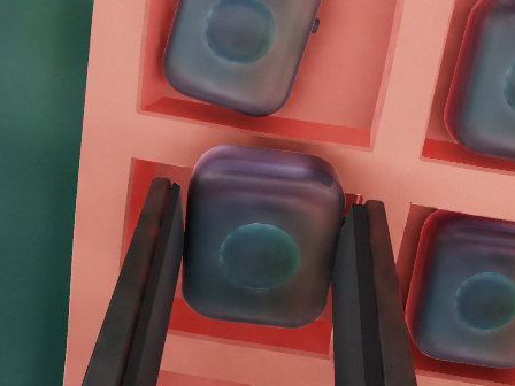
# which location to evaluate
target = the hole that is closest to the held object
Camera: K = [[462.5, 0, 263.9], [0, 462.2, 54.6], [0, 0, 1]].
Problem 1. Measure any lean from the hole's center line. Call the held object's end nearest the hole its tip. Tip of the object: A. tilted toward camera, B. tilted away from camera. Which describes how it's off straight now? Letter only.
A
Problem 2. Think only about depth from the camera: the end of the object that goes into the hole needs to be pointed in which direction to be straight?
Away from the camera
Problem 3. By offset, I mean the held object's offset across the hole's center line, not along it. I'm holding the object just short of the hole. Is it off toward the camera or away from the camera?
It's off toward the camera.
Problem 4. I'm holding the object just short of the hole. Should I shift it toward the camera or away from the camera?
I should shift it away from the camera.
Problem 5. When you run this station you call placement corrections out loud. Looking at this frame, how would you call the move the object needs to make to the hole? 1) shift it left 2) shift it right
1
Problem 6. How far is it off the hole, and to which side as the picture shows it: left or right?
6.1 mm to the right
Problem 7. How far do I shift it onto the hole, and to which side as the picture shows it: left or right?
6.1 mm to the left
